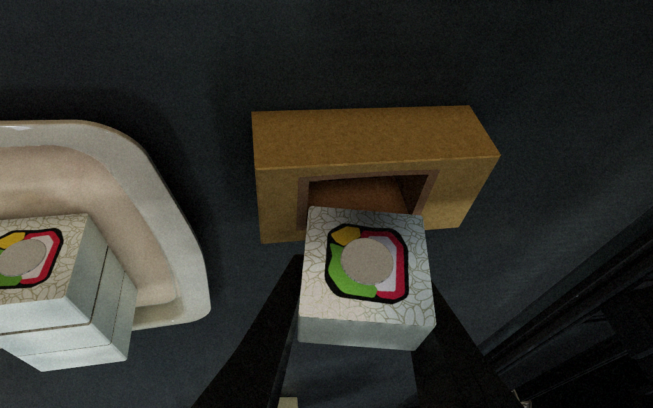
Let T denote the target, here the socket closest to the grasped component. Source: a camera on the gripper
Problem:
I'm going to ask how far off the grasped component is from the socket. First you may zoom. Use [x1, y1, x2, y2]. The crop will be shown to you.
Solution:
[220, 120, 490, 390]
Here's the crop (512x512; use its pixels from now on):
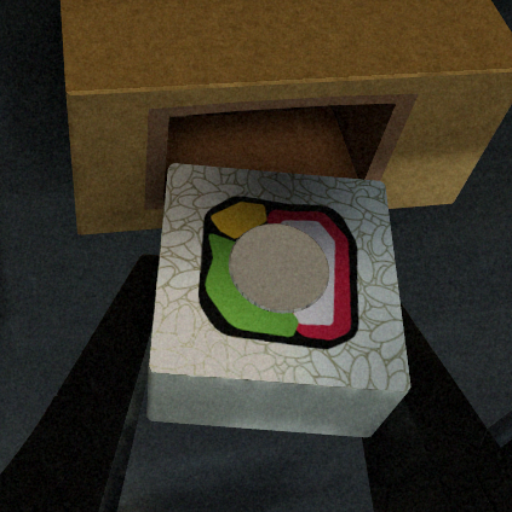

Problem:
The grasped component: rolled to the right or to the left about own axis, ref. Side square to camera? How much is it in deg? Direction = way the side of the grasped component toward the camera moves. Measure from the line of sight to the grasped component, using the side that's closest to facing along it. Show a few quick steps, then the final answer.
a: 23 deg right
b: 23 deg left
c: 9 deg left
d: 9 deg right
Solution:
Across its leading end, its midline runs from (166, 197) to (369, 214)
Square to the camera, that would run from (167, 205) to (372, 205)
So it's rolled about 9° to the right
Final answer: d

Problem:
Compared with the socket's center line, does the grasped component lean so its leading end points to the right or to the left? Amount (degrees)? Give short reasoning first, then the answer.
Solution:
Leading end at (268, 205)
30 mm back along its center line: (269, 361)
If it were straight, that would be at (309, 358)
The difference has a component of 39.1 px to the left
At about 6.3 px/mm, that's 39.1 / 6.3 = 6.2 mm
Its rear end leans asin(6.2 / 30) = 12° that way, so its leading end points to the right
Final answer: 12 deg right

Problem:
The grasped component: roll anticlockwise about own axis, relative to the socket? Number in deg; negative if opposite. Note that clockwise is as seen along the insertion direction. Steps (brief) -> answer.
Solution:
Across its leading end, its midline runs from (166, 197) to (369, 214)
Matched to the socket, that would run from (166, 196) to (369, 215)
So it's rolled about 1° anticlockwise
Final answer: 1

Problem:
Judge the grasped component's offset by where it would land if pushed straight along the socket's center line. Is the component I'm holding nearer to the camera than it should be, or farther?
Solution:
It's farther than it should be.

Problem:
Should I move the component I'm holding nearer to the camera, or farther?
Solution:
I should move it nearer.

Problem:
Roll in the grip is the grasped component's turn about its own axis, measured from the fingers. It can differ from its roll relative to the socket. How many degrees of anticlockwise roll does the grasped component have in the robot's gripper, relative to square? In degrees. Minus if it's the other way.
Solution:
0
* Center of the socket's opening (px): (274, 154)
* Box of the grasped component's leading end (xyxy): [164, 162, 385, 244]
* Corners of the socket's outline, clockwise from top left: (169, 115), (396, 101), (361, 187), (162, 203)
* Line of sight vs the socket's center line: 53 deg
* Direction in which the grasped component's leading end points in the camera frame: [0.05, -0.79, 0.61]
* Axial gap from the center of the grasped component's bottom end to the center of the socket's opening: 8.5 mm
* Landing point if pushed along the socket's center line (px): (259, 170)
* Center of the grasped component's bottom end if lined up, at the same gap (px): (284, 190)
